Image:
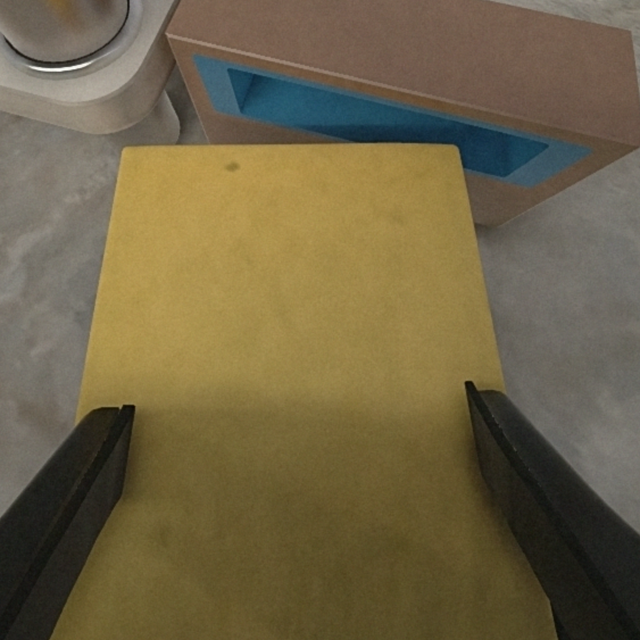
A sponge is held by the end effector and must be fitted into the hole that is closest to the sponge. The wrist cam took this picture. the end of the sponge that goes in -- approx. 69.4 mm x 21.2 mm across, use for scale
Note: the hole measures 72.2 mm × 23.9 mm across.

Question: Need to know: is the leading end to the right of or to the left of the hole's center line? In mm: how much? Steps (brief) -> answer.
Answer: Leading end at (292, 159), hole at (375, 126)
Gap along the axis ≈ 13.8 mm
Pushed straight in, it lands at (307, 106)
Its miss has a component of 70.6 px to the left
Scale that way ≈ 4.19 px/mm
Offset = 70.6 / 4.19 = 16.8 mm
Final answer: Left, 16.8 mm
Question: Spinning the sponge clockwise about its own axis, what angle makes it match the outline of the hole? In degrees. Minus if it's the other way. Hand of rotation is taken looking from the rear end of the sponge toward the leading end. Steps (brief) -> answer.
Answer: Across its leading end, its midline runs from (136, 162) to (443, 157)
Matched to the hole, that would run from (136, 162) to (443, 157)
So it's rolled about 0°
Final answer: 0
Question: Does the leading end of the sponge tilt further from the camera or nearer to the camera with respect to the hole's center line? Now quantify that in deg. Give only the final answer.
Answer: Further, 1°
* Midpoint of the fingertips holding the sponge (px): (296, 383)
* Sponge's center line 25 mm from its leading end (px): (294, 280)
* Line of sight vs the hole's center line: 65°
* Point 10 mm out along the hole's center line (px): (368, 165)
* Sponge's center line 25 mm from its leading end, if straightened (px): (260, 276)
